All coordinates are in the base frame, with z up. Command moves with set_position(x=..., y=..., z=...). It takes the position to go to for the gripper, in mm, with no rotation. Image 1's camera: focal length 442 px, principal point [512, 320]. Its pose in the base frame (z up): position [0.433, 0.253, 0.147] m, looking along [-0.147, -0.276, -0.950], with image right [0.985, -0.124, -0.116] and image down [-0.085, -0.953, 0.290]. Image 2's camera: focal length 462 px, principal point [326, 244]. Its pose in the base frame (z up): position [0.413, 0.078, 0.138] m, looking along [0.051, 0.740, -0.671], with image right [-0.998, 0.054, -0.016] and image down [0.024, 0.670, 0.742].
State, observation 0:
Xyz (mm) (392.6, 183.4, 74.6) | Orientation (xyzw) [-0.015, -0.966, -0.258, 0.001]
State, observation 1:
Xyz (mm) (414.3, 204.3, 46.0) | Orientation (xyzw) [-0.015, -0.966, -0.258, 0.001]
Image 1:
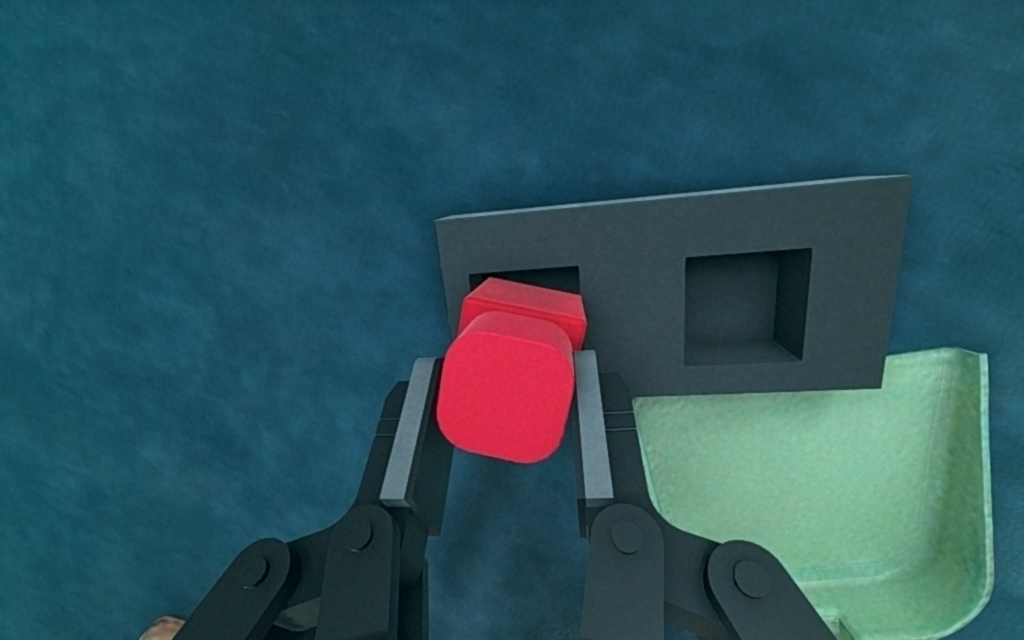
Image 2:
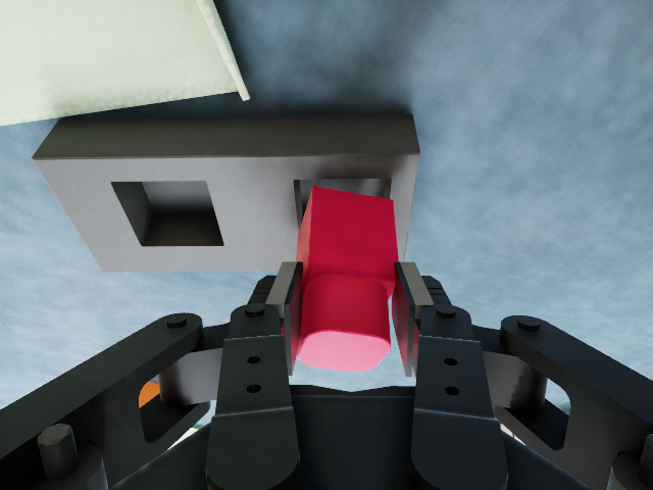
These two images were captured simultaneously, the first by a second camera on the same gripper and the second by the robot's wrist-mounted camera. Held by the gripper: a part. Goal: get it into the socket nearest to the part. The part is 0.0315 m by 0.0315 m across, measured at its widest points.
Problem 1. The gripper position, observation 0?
(392.6, 183.4, 74.6)

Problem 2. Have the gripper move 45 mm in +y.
set_position(x=414.3, y=249.3, z=46.0)

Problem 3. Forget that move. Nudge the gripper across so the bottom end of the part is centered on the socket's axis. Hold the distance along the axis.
set_position(x=414.8, y=205.8, z=46.0)
